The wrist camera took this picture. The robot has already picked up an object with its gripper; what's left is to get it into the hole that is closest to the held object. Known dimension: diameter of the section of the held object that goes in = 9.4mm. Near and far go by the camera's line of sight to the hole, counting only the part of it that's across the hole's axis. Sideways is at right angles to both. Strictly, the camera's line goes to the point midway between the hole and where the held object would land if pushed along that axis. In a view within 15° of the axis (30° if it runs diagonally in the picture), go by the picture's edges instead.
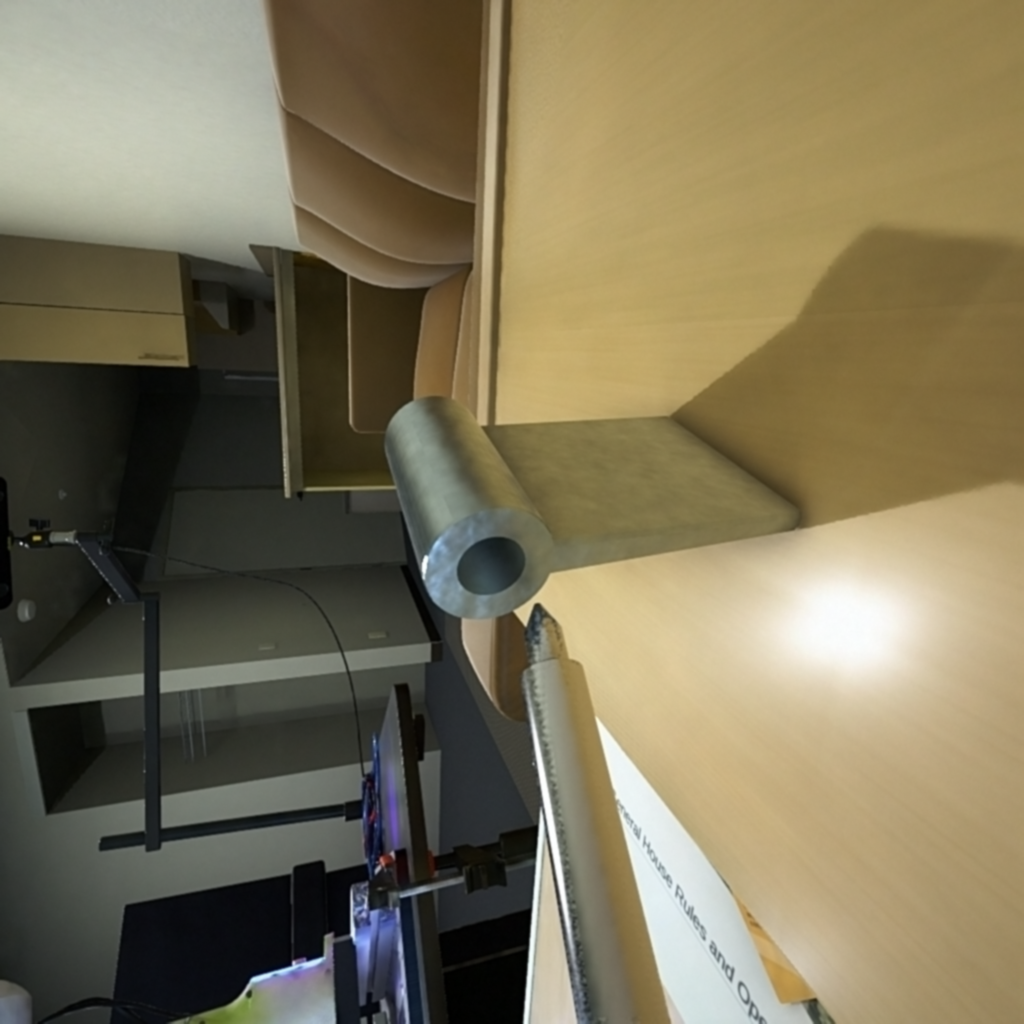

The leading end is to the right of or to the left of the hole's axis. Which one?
right
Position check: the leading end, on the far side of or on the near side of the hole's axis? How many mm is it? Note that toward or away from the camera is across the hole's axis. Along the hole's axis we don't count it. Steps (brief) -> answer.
Leading end at (537, 604), hole at (491, 566)
Gap along the axis ≈ 2.9 mm
Pushed straight in, it lands at (531, 593)
Its miss has a component of 42.1 px to the far side
Scale that way ≈ 4.77 px/mm
Offset = 42.1 / 4.77 = 8.8 mm
Final answer: far side, 8.8 mm
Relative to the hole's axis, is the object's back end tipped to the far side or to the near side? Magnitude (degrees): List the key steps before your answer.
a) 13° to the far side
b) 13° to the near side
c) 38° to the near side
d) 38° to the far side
If it were straight, the object would be seen about 45° from end-on
It's seen about 58° from end-on
Its back end leans 58 - 45 = 13° to the far side, so its leading end points to the near side
Final answer: a
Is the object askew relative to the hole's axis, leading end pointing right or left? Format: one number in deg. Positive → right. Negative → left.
+14
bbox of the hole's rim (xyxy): [456, 536, 525, 595]
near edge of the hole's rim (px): (478, 541)
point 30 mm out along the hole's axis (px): (563, 720)
